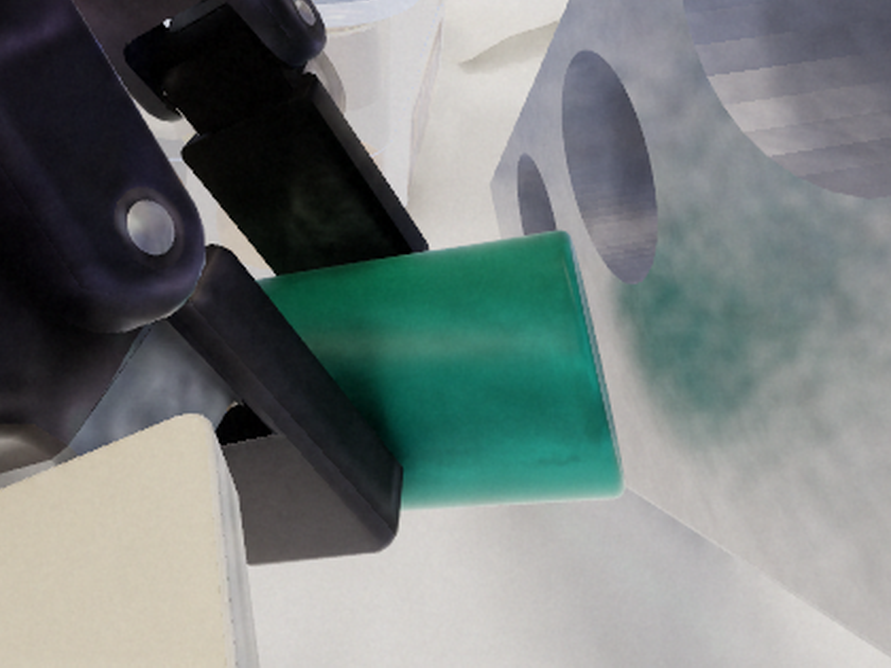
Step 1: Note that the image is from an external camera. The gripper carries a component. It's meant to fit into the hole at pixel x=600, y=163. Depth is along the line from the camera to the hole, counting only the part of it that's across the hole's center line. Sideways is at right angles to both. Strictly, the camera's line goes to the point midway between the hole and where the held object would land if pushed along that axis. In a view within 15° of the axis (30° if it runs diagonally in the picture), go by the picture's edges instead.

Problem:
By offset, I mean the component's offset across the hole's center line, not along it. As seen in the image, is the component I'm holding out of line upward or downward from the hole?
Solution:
downward
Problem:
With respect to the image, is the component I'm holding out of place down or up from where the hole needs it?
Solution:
down
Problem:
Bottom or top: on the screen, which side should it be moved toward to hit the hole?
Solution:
top
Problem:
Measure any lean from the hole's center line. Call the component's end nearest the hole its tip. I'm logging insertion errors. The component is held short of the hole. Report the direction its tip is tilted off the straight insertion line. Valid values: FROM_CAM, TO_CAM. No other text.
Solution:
TO_CAM
